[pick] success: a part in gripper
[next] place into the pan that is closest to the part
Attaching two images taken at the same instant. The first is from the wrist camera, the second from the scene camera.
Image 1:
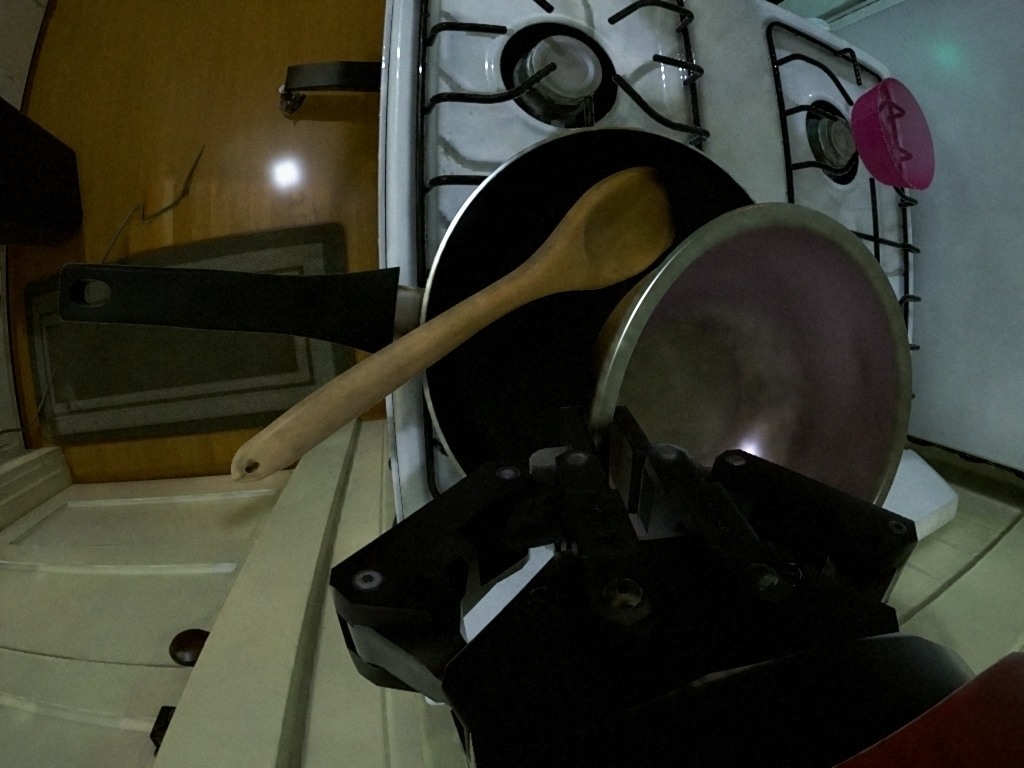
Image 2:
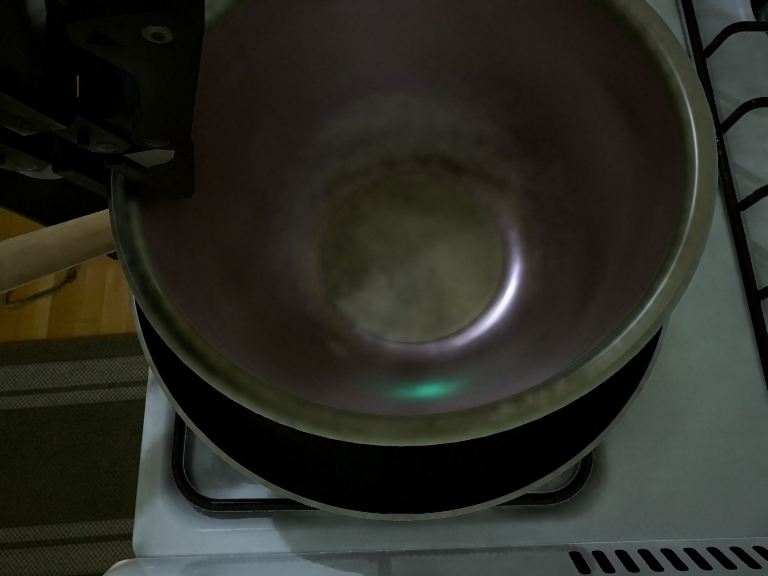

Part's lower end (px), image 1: (682, 395)
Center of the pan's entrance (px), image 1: (647, 343)
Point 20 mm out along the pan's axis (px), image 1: (665, 346)
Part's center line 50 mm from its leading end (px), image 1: (737, 413)
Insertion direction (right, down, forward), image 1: [-0.25, -0.16, 0.96]
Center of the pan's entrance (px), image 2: (400, 233)
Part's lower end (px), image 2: (411, 255)
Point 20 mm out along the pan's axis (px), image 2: (400, 215)
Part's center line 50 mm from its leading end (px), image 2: (407, 200)
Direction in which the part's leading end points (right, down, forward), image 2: [0.07, 0.34, 0.94]
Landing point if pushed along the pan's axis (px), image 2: (409, 282)
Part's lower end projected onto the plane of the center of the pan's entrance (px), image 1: (651, 385)

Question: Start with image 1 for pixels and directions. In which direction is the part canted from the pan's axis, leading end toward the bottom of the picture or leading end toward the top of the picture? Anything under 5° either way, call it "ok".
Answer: ok

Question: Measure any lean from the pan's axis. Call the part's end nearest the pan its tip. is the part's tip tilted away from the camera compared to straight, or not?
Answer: yes

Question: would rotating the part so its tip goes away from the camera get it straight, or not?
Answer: no

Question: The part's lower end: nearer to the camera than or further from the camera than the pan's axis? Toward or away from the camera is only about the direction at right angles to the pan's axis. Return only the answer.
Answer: Further

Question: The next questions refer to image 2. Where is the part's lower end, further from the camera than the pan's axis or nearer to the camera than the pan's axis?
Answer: Nearer

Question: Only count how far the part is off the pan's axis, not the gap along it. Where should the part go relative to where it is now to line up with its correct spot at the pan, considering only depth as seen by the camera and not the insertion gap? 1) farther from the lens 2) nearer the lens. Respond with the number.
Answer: 1

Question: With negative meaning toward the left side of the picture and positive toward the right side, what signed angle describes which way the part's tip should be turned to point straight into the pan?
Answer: -3.0°

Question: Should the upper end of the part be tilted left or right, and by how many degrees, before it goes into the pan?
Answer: Right, 3.0 degrees

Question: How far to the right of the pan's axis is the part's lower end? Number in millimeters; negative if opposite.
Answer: 5.3

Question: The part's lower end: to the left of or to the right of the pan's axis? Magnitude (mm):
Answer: Right, 5.3 mm
